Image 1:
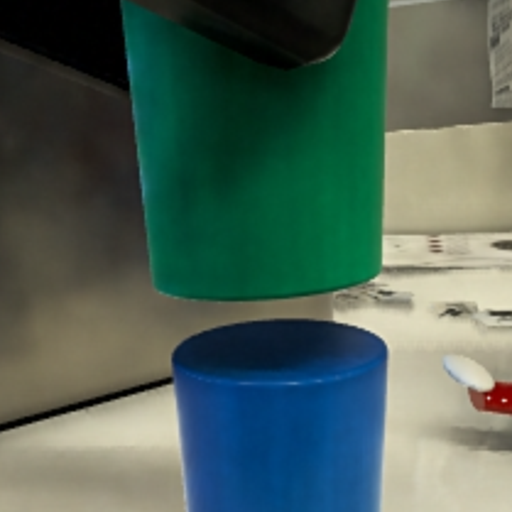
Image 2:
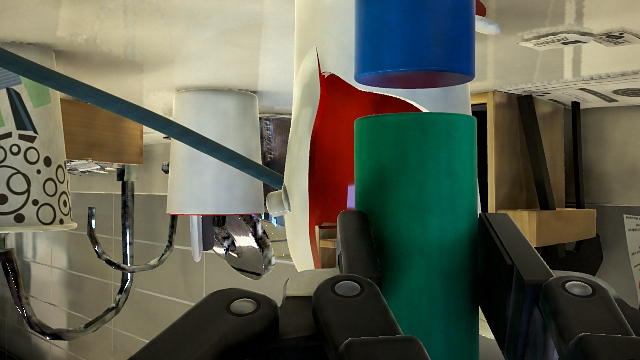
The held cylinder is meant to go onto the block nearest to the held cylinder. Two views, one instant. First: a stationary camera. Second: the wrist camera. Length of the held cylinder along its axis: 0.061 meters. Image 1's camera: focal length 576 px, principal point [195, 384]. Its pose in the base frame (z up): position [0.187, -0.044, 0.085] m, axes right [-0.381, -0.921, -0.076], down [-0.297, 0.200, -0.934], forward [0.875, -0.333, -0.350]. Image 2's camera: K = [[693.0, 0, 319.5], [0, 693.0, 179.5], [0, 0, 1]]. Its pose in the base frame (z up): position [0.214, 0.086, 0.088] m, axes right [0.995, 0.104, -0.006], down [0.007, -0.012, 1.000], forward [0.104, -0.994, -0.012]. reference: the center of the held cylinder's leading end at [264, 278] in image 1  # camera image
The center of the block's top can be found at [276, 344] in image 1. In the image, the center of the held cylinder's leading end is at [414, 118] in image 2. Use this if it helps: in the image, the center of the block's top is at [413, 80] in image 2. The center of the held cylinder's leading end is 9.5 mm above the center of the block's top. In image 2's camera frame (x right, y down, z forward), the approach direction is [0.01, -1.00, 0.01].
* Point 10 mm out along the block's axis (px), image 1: [274, 272]
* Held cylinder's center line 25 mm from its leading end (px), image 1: [254, 65]
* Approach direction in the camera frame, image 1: [0.08, 0.93, 0.35]
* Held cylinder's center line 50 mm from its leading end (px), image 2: [416, 323]
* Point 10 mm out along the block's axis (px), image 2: [413, 121]
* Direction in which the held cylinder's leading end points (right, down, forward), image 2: [-0.01, -1.00, 0.02]
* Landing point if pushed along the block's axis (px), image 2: [414, 79]
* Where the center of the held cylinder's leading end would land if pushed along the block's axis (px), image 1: [266, 346]
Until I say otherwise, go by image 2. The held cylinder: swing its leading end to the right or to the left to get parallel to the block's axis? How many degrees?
Right, 0.8°
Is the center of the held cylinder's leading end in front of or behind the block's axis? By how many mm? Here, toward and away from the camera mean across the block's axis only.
In front, 1.7 mm
